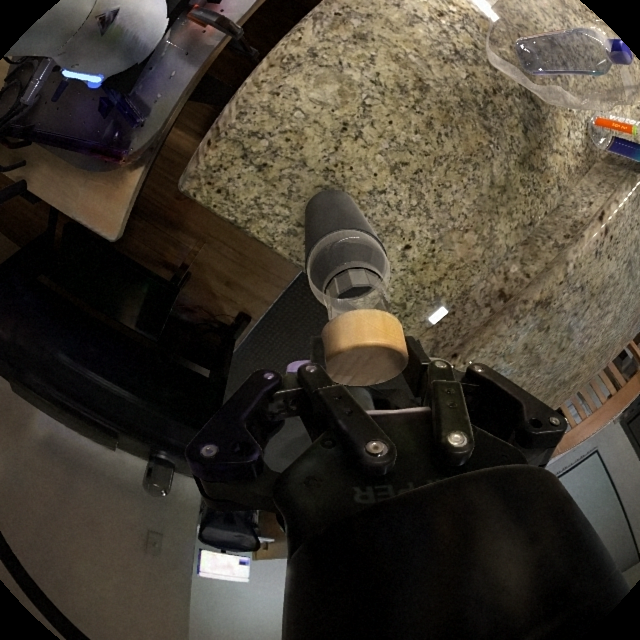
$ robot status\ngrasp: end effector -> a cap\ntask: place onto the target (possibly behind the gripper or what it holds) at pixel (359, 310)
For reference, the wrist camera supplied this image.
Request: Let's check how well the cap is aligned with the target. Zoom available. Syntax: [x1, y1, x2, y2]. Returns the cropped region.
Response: [300, 280, 430, 410]
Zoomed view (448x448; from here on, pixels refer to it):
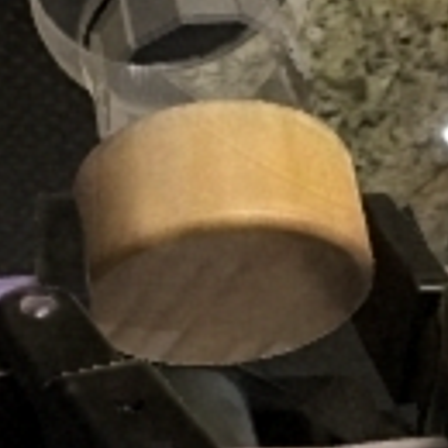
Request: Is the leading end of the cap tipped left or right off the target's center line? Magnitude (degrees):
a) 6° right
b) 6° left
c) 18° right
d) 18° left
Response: a
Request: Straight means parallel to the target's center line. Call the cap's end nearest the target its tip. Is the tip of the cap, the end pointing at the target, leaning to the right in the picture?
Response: Yes
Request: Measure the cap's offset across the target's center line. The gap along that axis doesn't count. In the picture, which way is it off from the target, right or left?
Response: left
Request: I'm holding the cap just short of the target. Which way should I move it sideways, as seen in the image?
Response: Right.
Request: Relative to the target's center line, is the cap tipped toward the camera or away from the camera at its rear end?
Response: Away
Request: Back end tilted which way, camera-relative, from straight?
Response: Away from the camera.
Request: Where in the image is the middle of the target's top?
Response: (206, 106)
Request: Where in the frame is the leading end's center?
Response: (212, 188)
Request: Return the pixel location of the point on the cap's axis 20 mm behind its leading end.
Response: (224, 288)
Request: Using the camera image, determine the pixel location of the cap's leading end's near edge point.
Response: (184, 101)
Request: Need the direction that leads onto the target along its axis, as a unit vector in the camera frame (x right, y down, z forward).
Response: [-0.05, -0.61, 0.79]
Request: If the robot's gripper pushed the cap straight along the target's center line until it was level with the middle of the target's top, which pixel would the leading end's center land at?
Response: (192, 108)
